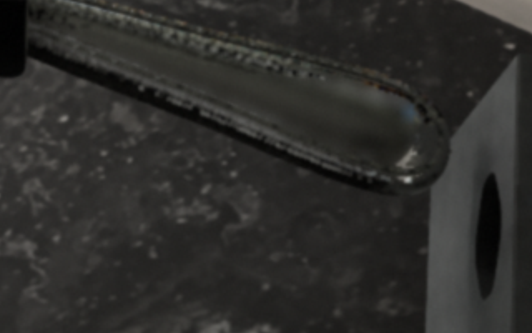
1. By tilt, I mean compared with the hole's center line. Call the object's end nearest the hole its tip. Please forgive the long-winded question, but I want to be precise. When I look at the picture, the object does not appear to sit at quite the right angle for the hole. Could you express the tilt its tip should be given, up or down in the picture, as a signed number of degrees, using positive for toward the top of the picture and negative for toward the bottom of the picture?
+6.1°

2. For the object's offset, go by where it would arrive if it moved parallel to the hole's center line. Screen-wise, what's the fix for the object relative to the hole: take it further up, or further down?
Take it further down on the screen.

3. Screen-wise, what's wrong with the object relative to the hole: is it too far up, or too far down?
It's too far up on the screen.

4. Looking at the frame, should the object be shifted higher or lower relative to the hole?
Lower

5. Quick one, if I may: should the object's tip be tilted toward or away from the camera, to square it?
Toward

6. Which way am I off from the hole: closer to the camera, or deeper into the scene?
Deeper into the scene.

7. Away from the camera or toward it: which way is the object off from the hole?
away
